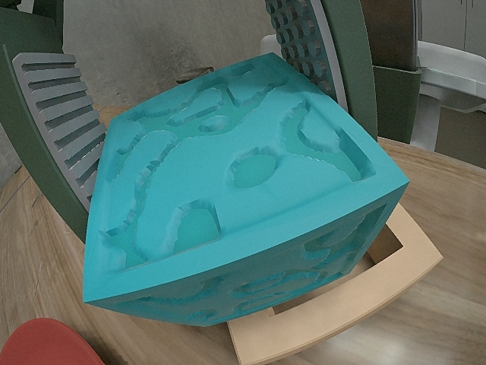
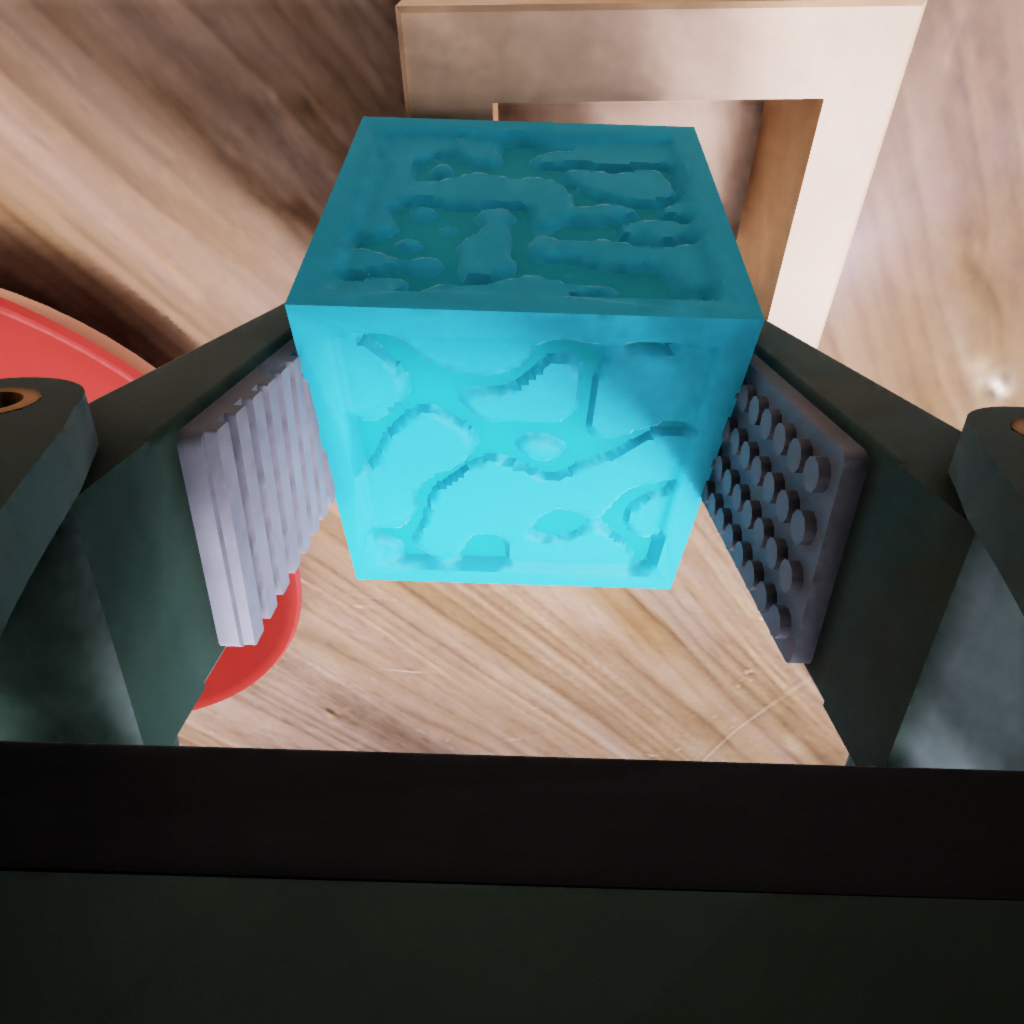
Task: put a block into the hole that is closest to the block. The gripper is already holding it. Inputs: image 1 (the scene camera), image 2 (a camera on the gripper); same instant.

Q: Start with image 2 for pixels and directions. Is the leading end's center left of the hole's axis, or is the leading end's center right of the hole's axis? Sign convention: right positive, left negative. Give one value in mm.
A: -21
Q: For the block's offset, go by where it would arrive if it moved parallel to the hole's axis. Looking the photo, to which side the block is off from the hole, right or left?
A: Left
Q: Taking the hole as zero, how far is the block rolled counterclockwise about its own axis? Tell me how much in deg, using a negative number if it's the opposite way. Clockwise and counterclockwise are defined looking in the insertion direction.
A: -2
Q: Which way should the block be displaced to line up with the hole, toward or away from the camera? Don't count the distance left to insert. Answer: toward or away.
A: away
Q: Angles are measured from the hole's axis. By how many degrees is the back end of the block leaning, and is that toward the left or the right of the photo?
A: 2°, toward the left.
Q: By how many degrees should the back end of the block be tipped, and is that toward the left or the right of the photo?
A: 2°, toward the right.
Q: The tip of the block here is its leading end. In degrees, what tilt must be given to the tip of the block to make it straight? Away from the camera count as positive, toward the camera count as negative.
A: +7°
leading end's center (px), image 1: (253, 238)
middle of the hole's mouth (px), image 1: (309, 225)
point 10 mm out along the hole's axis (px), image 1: (308, 209)
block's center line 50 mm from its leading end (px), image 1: (200, 132)
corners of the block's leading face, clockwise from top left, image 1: (181, 208), (290, 165), (349, 273), (205, 326)
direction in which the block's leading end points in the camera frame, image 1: [0.24, 0.58, 0.78]
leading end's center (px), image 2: (523, 272)
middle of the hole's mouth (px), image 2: (639, 263)
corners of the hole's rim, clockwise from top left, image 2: (492, 102), (823, 98), (750, 385), (500, 386)
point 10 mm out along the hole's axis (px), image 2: (646, 286)
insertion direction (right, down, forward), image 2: [0.01, -0.67, 0.74]
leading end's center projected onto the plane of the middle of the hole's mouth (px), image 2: (523, 259)
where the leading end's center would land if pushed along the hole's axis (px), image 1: (257, 246)
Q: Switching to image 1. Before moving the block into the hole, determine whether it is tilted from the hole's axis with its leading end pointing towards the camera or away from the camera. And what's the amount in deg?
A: away, 8°
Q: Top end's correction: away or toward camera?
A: away
